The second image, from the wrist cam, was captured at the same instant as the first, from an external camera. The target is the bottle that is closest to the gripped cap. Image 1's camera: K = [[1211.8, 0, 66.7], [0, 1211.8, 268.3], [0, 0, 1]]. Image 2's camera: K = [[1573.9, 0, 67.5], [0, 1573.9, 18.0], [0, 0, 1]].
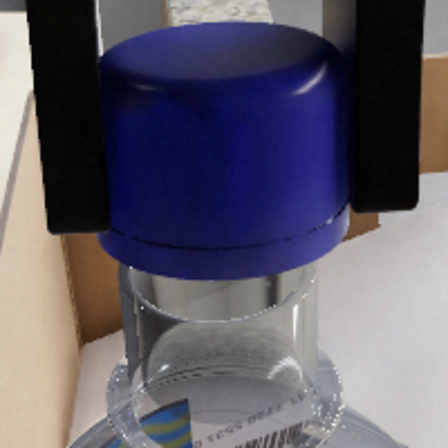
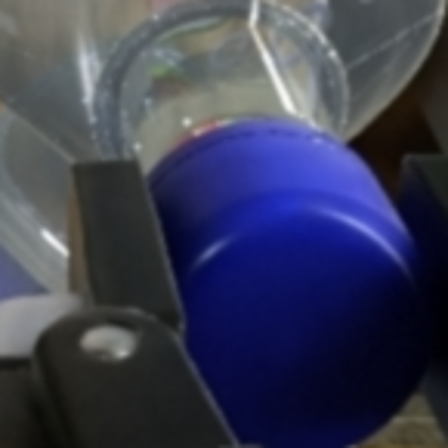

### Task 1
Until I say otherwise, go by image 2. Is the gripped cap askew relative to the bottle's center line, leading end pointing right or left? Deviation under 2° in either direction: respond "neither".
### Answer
Left
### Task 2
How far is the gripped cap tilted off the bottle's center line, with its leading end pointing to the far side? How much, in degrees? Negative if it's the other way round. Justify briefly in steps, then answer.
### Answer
Leading end at [255, 247]
20 mm back along its center line: [290, 333]
If it were straight, that would be at [283, 362]
The difference has a component of 24.5 px to the near side
At about 8.06 px/mm, that's 24.5 / 8.06 = 3.0 mm
Its tail end leans asin(3.0 / 20) = 9° that way, so its leading end points to the far side
So: 9
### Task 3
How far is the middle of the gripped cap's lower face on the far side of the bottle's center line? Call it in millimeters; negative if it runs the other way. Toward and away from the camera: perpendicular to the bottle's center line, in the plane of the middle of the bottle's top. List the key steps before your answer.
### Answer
Image 2: leading end at [255, 247], bottle at [241, 199]
Image 1: leading end at [220, 226], bottle at [216, 267]
Let g be the gap along the axis, d the offset away from image 2's camera, and s the offset to the right in image 2
s ≈ 0.2 mm
In image 2 it looks 5.5 mm out along the axis: 0.55 g + 0.83 d = 5.5
In image 1 it looks 5.0 mm out along the axis: 0.81 g - 0.55 d + 0.19 s = 5.0
Solving: g = 7.3 mm, d = 1.8 mm
So: 1.8
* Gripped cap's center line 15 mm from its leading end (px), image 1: [216, 109]
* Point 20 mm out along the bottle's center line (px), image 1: [209, 129]
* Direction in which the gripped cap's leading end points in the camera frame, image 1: [0.09, 0.90, 0.44]
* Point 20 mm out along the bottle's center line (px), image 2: [267, 304]
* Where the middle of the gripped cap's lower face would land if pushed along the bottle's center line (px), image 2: [246, 211]
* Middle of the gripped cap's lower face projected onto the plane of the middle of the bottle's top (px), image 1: [222, 274]
